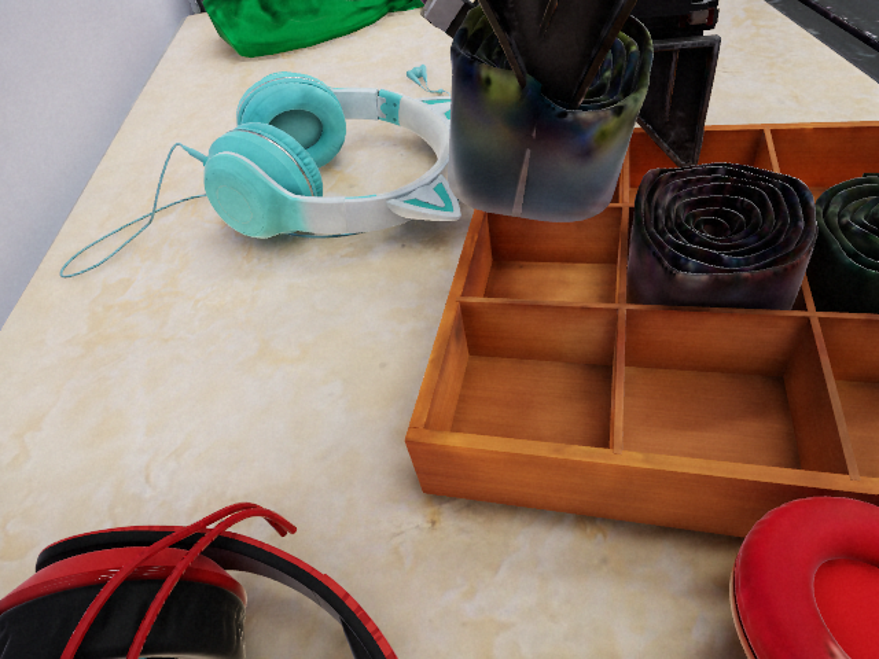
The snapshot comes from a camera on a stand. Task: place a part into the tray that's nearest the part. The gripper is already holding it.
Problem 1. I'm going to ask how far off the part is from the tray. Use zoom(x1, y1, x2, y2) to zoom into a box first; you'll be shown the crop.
zoom(380, 50, 670, 340)
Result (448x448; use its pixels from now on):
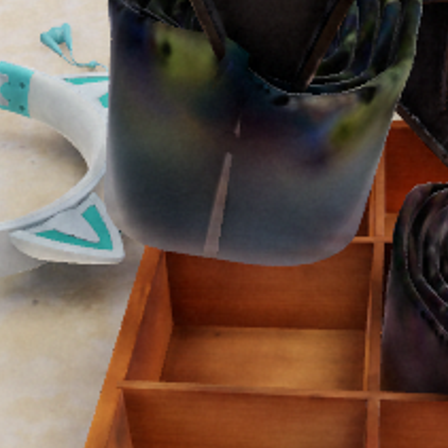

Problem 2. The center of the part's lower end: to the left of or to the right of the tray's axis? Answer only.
Left

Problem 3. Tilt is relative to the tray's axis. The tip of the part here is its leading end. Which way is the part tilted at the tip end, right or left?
Left

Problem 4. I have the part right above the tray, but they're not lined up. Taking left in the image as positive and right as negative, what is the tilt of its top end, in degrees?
-11°

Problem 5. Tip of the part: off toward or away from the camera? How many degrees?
Away, 4°

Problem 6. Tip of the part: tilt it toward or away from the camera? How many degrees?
Toward, 4°

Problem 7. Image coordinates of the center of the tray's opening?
(254, 308)

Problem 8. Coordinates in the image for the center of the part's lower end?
(235, 183)

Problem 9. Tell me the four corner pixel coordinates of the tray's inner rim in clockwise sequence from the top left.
(162, 241), (374, 242), (369, 392), (123, 381)

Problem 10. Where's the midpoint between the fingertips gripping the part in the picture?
(251, 26)

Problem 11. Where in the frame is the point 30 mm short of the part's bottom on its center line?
(250, 99)

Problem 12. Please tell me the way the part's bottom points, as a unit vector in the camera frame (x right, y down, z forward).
[-0.02, 0.62, 0.79]

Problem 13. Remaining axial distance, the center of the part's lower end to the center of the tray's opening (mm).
53.3 mm

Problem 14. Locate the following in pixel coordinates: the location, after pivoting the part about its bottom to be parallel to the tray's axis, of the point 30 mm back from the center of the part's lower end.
(231, 96)
